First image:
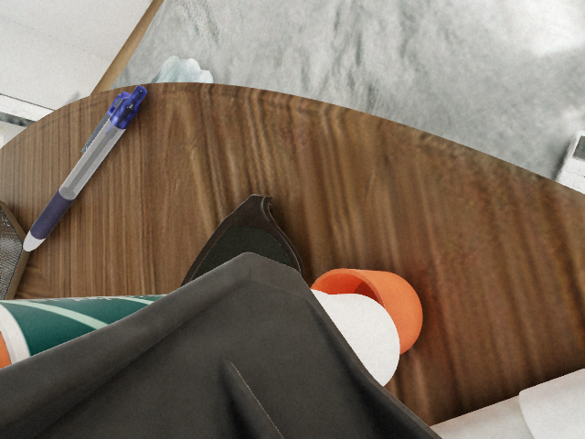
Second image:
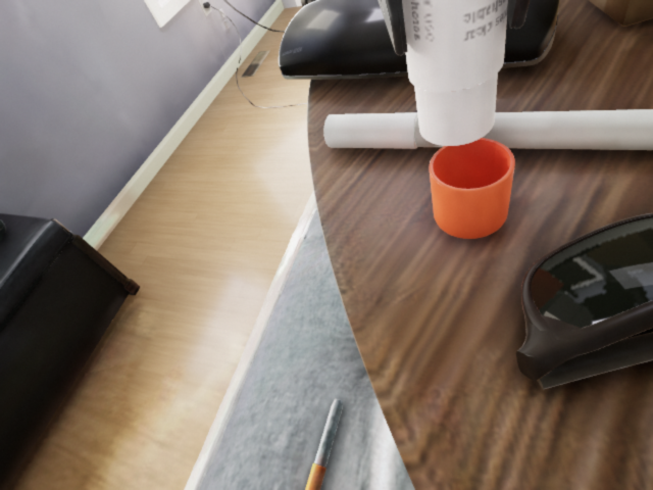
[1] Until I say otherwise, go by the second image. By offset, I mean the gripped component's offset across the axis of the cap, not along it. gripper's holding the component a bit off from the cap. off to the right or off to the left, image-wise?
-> to the left
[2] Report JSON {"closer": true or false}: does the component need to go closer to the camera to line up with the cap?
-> {"closer": true}
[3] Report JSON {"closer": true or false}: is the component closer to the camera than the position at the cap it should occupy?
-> {"closer": false}
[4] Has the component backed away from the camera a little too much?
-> Yes
